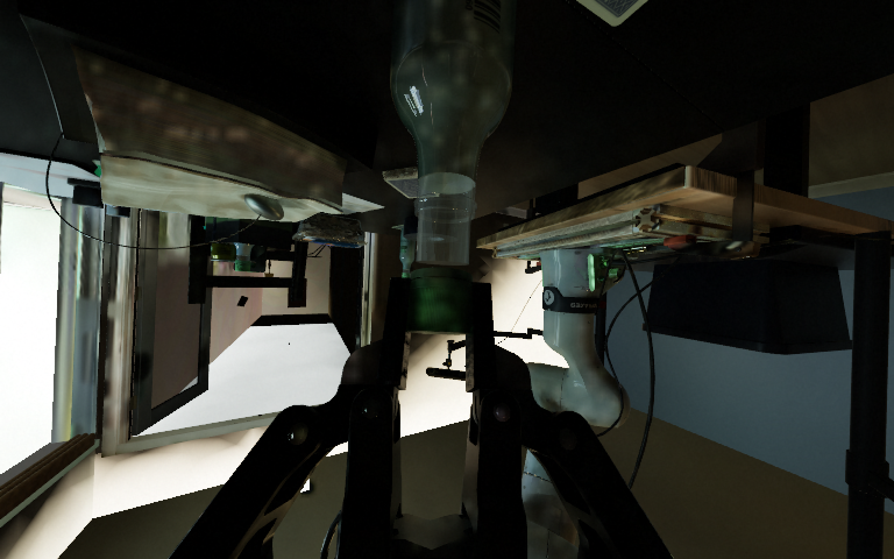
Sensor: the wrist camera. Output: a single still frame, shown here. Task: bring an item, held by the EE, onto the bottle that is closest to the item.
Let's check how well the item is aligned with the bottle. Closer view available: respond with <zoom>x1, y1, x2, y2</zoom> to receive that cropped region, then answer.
<zoom>380, 250, 500, 370</zoom>
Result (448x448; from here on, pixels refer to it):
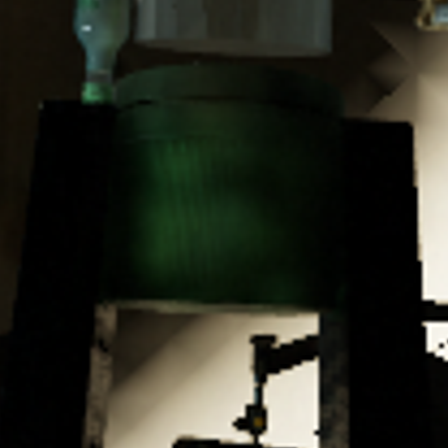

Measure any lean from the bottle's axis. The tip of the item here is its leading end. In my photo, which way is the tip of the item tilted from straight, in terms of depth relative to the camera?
Away from the camera

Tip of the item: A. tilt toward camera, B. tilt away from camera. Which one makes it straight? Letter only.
A

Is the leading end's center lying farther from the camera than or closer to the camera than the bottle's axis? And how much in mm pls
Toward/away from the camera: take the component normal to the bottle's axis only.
Can't tell exactly from this view: somewhere between 9 mm closer and 17 mm farther. I'd look again from closer, or from another side.
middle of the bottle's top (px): (233, 48)
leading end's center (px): (230, 95)
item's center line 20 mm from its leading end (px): (220, 283)
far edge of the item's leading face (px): (228, 123)
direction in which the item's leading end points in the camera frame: [0.04, -0.97, 0.25]
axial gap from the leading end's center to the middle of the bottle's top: 5 mm
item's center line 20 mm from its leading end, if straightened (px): (221, 281)
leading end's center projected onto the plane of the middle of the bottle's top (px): (232, 49)
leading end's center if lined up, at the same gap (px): (231, 95)
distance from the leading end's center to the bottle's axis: 1 mm
